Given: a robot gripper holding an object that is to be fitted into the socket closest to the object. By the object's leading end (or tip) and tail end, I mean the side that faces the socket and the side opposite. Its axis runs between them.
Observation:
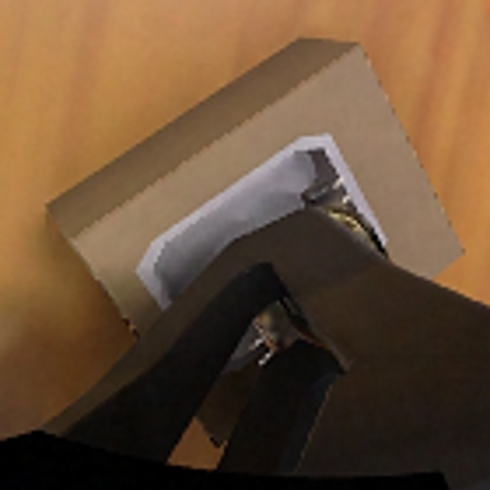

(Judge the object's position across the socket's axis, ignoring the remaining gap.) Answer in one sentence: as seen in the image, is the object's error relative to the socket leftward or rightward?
Its error is rightward.
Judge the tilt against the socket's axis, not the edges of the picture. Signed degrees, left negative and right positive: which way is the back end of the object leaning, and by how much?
+8°
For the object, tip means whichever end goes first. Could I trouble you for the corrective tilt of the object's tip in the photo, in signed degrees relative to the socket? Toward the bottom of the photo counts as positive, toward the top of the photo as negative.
-5°
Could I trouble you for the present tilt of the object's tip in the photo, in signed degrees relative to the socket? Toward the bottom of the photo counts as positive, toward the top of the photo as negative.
+5°
